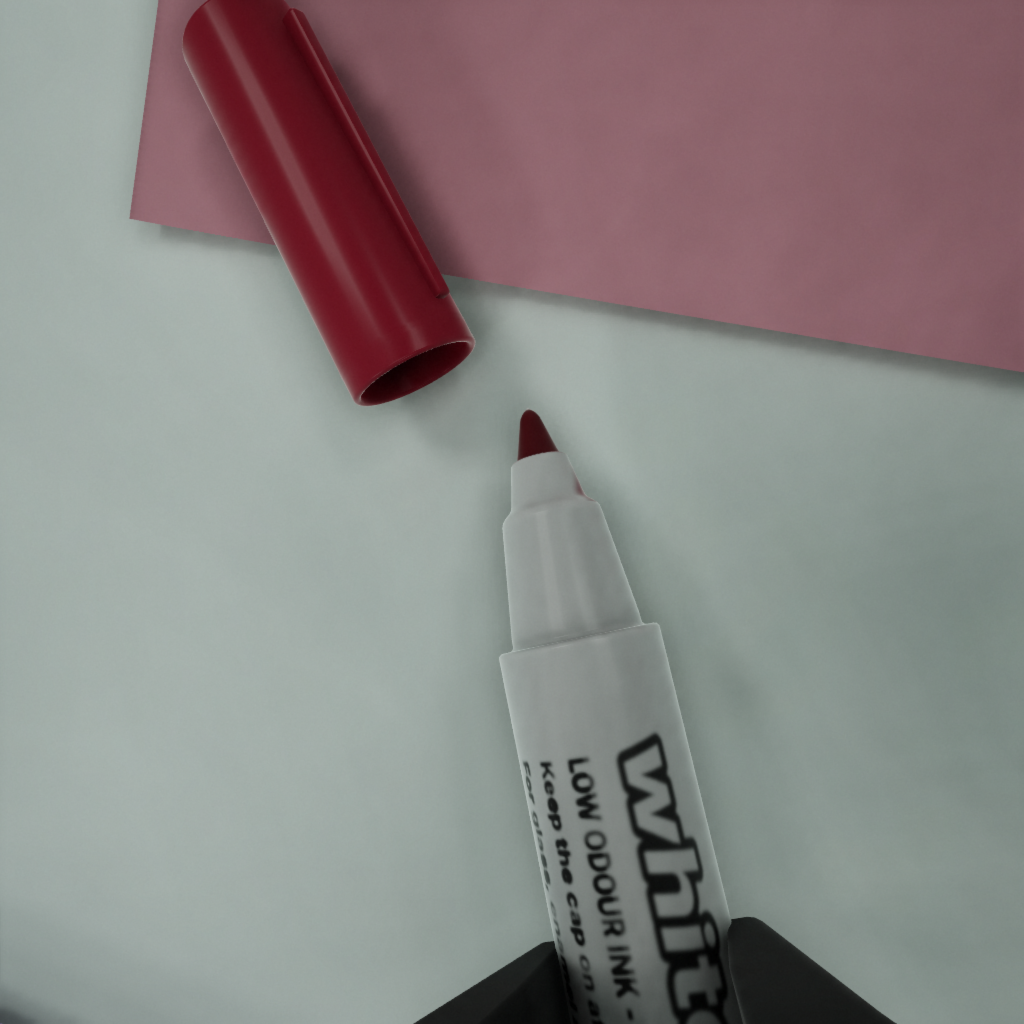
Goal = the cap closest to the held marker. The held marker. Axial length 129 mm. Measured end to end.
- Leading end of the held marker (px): [527, 407]
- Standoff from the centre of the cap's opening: 0.0099 m
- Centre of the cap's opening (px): [416, 374]

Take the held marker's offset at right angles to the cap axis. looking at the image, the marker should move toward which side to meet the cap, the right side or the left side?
the left side

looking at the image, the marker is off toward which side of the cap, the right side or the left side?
the right side

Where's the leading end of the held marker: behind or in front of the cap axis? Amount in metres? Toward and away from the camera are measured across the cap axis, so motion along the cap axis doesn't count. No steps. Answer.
0.0046 m in front

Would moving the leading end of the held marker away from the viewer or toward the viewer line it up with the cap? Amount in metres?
0.0046 m away
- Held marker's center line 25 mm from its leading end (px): [577, 638]

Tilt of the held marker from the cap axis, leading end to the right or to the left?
Right
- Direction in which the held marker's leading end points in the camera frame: [-0.20, -0.96, 0.20]

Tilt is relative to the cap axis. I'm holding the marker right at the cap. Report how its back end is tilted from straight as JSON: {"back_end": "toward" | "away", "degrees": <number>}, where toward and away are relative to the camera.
{"back_end": "toward", "degrees": 12}
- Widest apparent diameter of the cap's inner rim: 120 px
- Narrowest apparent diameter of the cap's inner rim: 30 px
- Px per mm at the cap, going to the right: 8.7
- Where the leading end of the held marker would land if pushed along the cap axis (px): [484, 326]
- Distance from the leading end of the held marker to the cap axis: 0.0103 m
